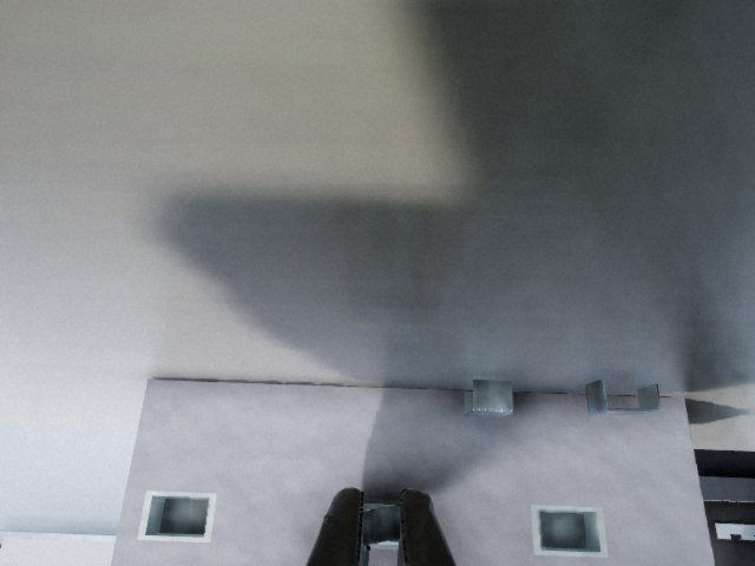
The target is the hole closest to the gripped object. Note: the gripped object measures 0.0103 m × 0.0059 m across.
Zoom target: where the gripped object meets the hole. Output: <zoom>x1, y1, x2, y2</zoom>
<zoom>310, 416, 460, 566</zoom>
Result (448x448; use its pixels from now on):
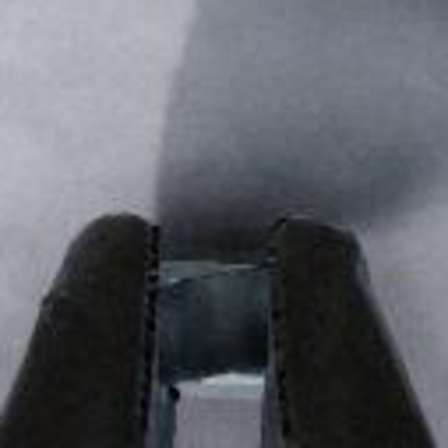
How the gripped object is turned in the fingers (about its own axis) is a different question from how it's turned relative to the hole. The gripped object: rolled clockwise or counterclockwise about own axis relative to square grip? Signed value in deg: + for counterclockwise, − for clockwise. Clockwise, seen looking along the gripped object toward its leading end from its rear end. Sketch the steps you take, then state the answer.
Across its leading end, its midline runs from (135, 337) to (289, 309)
Square in the fingers, that would run from (134, 321) to (291, 325)
So it's rolled about 11° counterclockwise
Answer: +11
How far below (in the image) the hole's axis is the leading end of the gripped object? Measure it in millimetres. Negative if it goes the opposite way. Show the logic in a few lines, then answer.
Leading end at (212, 323), hole at (185, 321)
Gap along the axis ≈ 0.4 mm
Pushed straight in, it lands at (212, 323)
Its miss has a component of 2.1 px toward the bottom of the picture
Scale that way ≈ 16.68 px/mm
Offset = 2.1 / 16.68 = 0.1 mm
Answer: +0.1
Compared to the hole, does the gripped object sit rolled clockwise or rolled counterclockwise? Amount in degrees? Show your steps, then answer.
Across its leading end, its midline runs from (135, 337) to (289, 309)
Matched to the hole, that would run from (134, 320) to (291, 326)
So it's rolled about 11° counterclockwise
Answer: Counterclockwise, 11°
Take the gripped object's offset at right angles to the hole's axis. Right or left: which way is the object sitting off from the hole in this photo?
right
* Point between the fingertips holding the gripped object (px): (212, 285)
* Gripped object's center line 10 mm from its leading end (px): (214, 330)
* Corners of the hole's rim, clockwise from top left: (101, 258), (274, 264), (272, 385), (94, 378)
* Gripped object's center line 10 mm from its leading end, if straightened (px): (213, 331)
